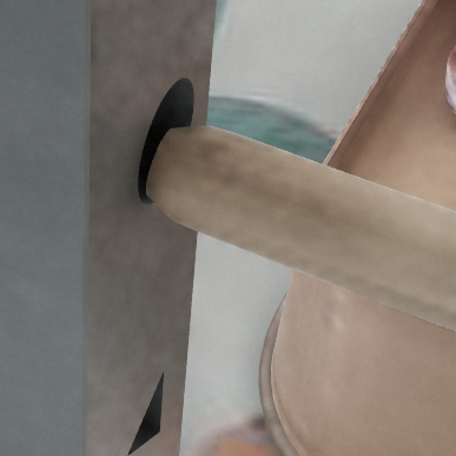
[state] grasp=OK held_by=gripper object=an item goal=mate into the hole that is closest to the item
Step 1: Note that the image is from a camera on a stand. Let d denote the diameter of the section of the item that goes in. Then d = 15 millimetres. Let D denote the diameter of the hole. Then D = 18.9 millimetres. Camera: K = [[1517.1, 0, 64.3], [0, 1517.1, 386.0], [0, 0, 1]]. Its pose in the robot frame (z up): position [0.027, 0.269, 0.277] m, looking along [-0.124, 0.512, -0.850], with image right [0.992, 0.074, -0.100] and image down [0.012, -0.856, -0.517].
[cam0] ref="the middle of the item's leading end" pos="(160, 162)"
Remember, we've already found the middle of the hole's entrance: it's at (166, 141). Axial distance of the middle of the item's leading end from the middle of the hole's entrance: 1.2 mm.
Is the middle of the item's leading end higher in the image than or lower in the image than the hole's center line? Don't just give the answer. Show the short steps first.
Leading end at (160, 162), hole at (166, 141)
Gap along the axis ≈ 1.2 mm
Pushed straight in, it lands at (152, 159)
Its miss has a component of 21.2 px down in the image
Scale that way ≈ 7.11 px/mm
Offset = 21.2 / 7.11 = 3.0 mm
=> Lower
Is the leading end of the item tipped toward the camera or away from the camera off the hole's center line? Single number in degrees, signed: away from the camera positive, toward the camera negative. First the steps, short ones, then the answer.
If it were straight, the item would be seen about 72° from end-on
It's seen about 77° from end-on
Its tail end leans 77 - 72 = 5° away from the camera, so its leading end points toward the camera
=> -5
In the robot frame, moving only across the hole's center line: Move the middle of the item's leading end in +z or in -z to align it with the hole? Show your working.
Move down in the image ≈ -3.0 mm, along [-0.31, -0.74, -0.60]
Move away from the camera ≈ 3.6 mm, along [0.23, 0.55, -0.80]
z: -3.0 × -0.6 + 3.6 × -0.8 = -1.1 mm
=> -z
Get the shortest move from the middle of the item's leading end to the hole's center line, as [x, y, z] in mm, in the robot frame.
[1.7, 4.2, -1.1]
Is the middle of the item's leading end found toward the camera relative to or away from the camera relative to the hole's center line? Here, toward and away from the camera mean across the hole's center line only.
Toward
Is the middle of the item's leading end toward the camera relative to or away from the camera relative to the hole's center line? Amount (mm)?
Toward, 3.6 mm
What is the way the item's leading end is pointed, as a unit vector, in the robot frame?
[-0.93, 0.37, 0.08]
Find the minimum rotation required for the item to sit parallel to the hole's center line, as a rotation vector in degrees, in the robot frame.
[-2, -4, -1]
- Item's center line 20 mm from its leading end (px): (292, 210)
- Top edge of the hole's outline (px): (187, 77)
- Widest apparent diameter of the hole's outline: 133 px
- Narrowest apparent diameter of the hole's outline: 40 px
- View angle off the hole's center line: 72°
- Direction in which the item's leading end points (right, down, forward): [-0.90, -0.37, 0.23]
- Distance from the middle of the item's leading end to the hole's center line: 4.7 mm
